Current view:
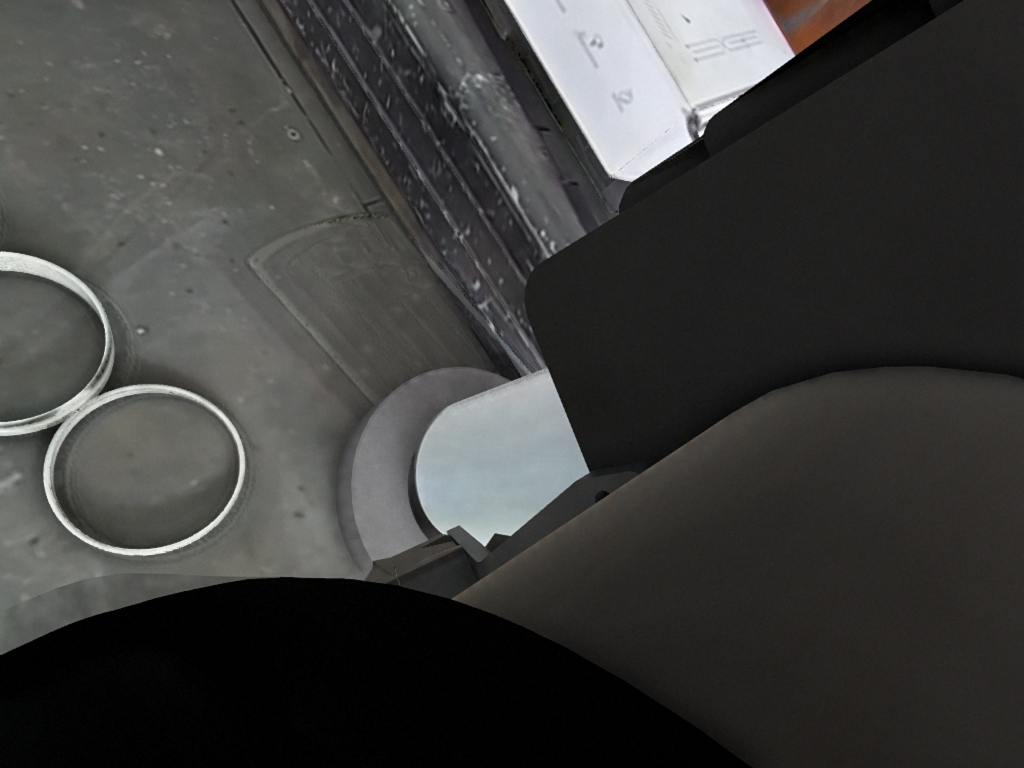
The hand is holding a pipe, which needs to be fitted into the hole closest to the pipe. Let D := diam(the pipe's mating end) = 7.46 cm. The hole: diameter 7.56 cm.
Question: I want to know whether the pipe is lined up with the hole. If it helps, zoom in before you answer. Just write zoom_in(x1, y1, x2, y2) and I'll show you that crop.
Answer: zoom_in(350, 310, 630, 590)
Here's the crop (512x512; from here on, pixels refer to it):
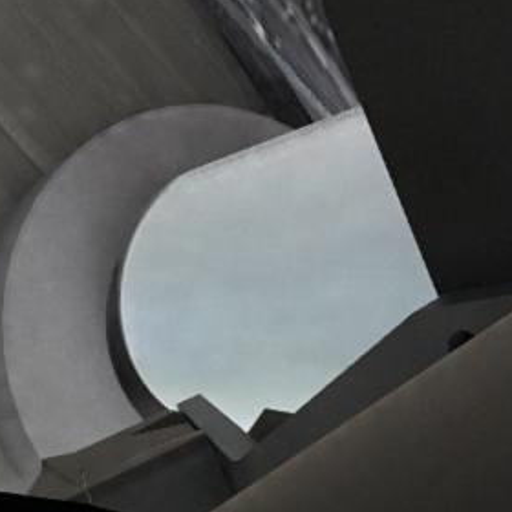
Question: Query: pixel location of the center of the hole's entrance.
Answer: x=230, y=321
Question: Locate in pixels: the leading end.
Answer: x=237, y=294
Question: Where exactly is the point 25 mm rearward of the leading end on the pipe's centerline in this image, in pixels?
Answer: x=283, y=286
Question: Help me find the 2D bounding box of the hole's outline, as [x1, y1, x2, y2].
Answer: [105, 192, 341, 458]
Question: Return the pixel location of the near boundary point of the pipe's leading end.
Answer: x=117, y=332
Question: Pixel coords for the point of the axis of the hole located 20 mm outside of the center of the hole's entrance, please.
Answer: x=263, y=311
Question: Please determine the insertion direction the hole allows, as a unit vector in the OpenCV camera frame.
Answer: [-0.49, 0.27, 0.83]
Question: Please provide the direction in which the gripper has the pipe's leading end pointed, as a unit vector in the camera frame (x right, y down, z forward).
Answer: [-0.52, 0.20, 0.83]
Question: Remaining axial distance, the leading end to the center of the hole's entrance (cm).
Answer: 0.79 cm
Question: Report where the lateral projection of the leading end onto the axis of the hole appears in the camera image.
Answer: x=242, y=317
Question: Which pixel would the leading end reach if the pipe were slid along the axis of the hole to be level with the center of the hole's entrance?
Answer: x=224, y=298
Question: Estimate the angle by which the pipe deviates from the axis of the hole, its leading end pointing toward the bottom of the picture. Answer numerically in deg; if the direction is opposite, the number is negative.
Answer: -5
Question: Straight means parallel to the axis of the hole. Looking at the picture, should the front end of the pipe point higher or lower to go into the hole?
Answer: lower
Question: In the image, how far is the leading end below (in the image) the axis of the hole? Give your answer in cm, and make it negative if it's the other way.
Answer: -0.66
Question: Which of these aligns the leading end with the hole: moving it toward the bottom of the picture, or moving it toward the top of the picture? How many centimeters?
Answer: 0.66 cm down
